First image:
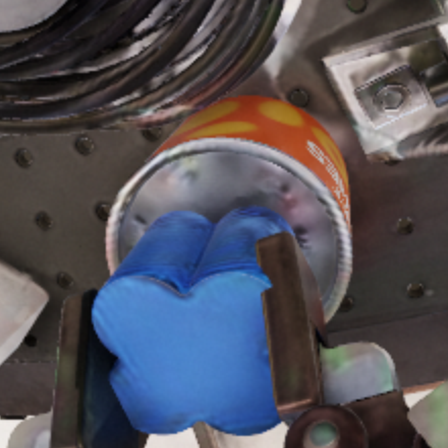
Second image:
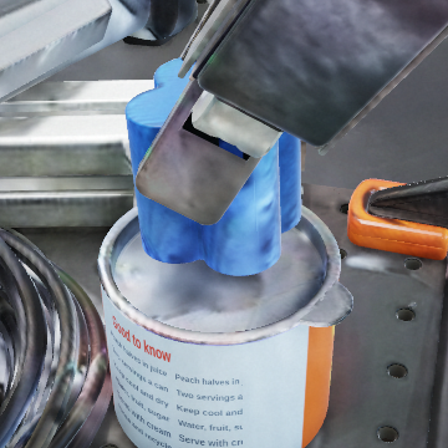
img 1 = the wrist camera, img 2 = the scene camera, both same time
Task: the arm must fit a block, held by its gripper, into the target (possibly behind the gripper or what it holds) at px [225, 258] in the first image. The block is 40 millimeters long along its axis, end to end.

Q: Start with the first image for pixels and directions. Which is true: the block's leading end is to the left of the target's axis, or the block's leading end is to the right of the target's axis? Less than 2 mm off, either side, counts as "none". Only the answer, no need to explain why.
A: none
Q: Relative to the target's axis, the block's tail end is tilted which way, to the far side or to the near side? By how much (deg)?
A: Near side, 5°
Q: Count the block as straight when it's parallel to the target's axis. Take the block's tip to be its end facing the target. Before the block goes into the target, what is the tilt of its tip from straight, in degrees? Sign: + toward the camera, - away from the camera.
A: -5°
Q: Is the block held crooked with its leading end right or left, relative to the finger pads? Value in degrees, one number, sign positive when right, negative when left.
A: 0
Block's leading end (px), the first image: [222, 278]
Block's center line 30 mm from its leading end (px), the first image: [201, 336]
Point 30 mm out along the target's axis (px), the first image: [203, 319]
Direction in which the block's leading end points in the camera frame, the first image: [0.21, -0.09, 0.97]
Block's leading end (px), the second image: [222, 228]
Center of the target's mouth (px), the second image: [218, 256]
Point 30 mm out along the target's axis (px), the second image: [218, 164]
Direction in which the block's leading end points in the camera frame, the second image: [0.09, 0.80, 0.59]
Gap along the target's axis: 9 mm
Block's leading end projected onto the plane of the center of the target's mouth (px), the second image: [222, 255]
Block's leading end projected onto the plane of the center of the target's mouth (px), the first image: [227, 261]
